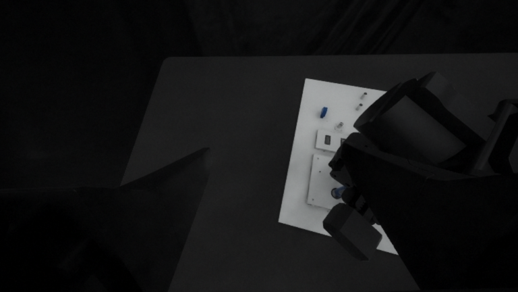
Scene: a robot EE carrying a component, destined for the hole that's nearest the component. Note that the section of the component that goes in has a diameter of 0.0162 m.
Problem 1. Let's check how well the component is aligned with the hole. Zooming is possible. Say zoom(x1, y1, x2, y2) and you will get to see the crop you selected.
zoom(280, 160, 380, 260)
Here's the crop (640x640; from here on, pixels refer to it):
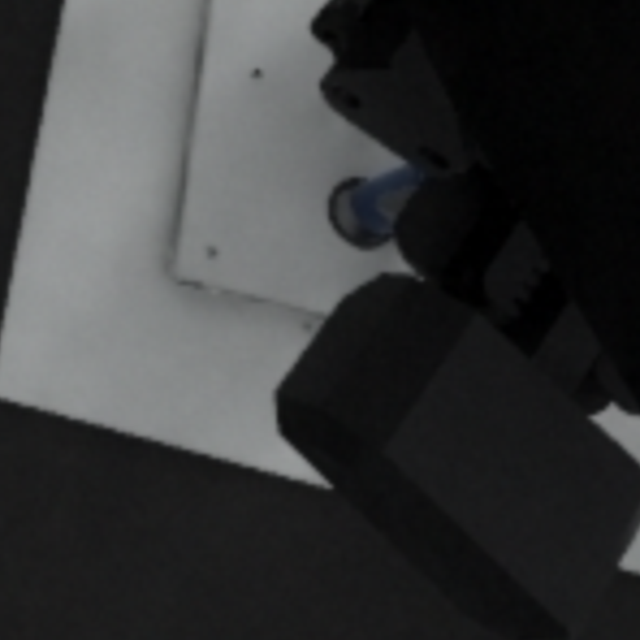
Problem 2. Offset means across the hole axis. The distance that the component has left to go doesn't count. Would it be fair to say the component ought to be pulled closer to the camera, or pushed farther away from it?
pulled
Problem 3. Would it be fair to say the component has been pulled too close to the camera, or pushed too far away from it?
pushed
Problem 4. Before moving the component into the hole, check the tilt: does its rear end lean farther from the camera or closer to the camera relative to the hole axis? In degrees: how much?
Unclear from this view: probably between 11° closer and 37° farther. A closer look or another angle would help.
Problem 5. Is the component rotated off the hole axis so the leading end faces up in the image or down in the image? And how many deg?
Unclear from this view: probably between 22° up and 26° down. A closer look or another angle would help.
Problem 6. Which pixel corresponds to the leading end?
(376, 207)
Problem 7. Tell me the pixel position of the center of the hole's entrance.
(362, 213)
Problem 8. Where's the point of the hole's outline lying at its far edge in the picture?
(387, 204)
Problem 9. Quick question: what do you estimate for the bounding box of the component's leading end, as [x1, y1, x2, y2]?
[350, 181, 402, 233]
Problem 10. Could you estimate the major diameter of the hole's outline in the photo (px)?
60 px
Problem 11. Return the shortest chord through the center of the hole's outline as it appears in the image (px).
50 px
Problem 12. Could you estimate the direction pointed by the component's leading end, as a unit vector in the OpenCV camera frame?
[0.04, 0.41, 0.91]
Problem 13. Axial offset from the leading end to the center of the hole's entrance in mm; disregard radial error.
Can't tell exactly at this size: about 0 to 32 mm. A closer look would help.
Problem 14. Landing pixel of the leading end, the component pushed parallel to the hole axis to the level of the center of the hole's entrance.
(373, 208)
